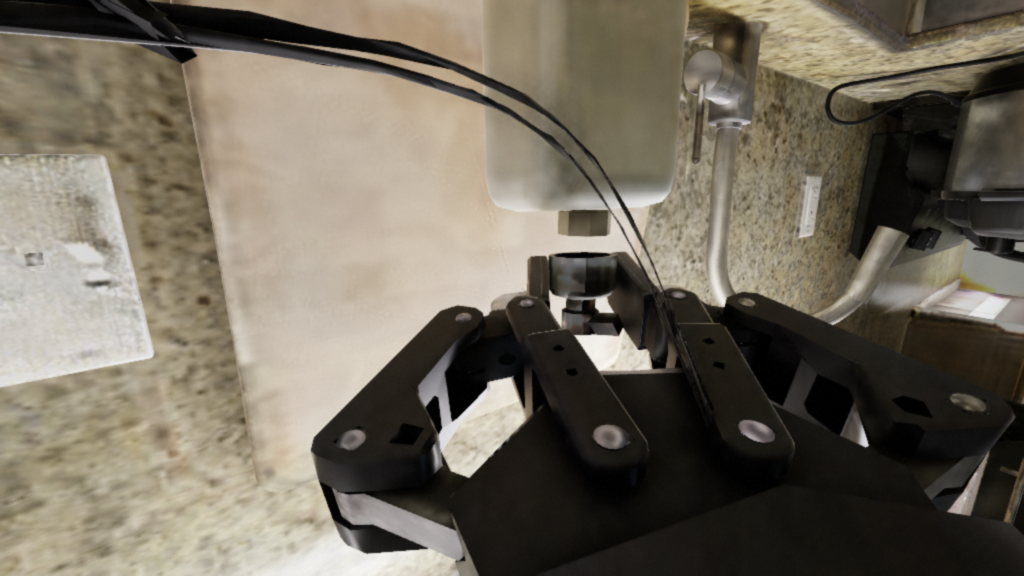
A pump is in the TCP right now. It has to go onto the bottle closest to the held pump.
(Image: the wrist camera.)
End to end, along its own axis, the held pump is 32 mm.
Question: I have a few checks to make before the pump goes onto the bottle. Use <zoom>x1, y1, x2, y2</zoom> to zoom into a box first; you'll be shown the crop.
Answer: <zoom>530, 210, 680, 360</zoom>
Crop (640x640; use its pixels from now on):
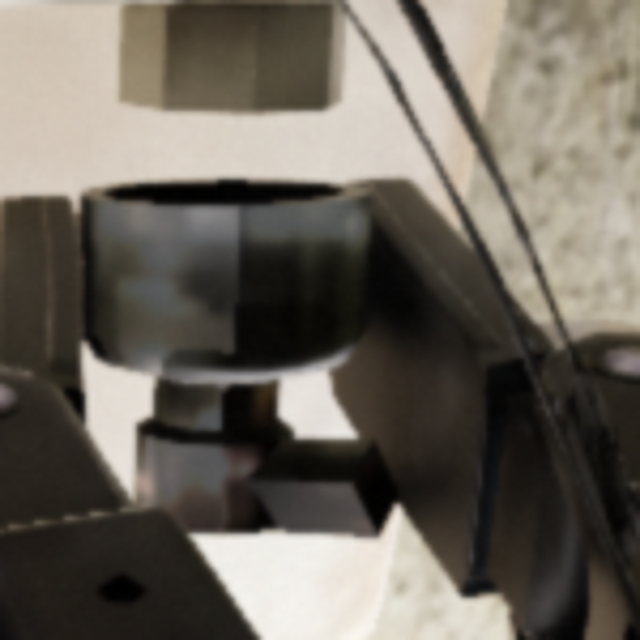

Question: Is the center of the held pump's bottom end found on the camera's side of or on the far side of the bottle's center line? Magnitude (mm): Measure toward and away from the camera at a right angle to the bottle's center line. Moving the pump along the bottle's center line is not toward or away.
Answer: Can't tell exactly from this view: probably between 11.0 mm to the camera's side and 4.0 mm to the far side. I'd look again from closer, or from another side.

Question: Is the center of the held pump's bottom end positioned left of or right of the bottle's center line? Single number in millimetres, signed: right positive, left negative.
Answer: -0.4

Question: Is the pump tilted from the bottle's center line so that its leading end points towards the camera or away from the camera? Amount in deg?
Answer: 2° away

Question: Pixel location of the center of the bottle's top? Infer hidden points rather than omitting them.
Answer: (230, 101)

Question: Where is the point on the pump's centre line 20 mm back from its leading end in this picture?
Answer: (215, 405)

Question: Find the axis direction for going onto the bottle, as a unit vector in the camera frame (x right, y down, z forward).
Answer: [0.00, -0.97, -0.23]

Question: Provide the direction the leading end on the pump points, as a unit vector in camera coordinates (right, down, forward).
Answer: [0.00, -0.98, -0.20]

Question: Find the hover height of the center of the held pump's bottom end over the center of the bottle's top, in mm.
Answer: 7.1

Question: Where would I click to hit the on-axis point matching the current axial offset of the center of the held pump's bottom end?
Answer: (227, 181)

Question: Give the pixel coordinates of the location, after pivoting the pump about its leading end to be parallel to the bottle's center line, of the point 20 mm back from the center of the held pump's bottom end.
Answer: (215, 403)

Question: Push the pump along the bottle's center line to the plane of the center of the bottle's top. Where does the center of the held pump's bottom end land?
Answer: (225, 105)

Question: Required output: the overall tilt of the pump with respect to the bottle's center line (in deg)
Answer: 2

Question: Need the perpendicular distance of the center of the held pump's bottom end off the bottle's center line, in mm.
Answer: 2.9
